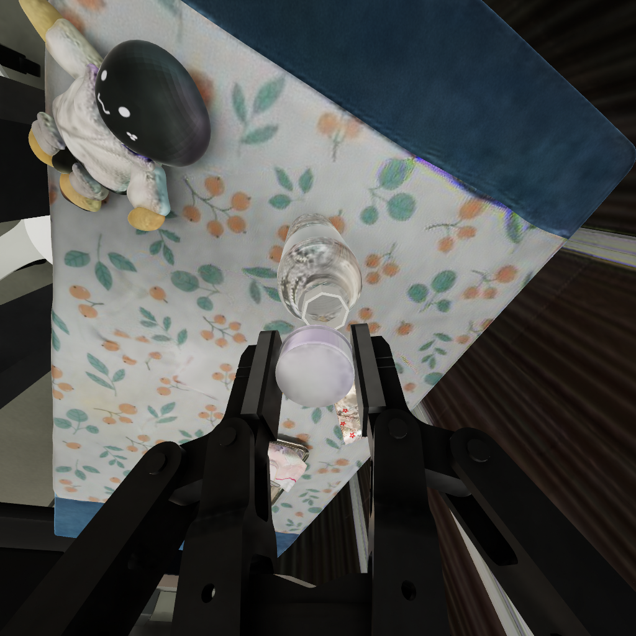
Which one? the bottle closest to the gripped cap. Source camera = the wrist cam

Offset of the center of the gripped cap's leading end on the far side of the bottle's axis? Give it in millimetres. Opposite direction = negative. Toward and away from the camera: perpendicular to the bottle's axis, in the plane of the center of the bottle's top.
1

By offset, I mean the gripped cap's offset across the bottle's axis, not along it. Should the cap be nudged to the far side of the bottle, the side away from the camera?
No

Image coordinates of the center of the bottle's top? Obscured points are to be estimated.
[325, 314]

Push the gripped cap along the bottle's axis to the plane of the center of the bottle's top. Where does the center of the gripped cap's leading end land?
[312, 317]

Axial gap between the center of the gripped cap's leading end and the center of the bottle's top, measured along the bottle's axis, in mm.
35 mm

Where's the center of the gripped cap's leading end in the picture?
[316, 358]

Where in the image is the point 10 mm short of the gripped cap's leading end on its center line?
[315, 372]

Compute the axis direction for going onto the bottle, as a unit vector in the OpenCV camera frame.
[-0.06, -0.48, 0.87]

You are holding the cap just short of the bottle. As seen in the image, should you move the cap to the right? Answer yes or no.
Yes

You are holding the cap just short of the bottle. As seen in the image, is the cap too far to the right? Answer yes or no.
No

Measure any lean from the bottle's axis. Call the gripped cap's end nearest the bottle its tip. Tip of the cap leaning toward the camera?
No

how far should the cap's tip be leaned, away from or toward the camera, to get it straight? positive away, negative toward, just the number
-6.0°

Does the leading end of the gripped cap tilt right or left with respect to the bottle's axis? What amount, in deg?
Right, 4.4°

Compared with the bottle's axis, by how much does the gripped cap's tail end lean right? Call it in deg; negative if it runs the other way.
-4.4
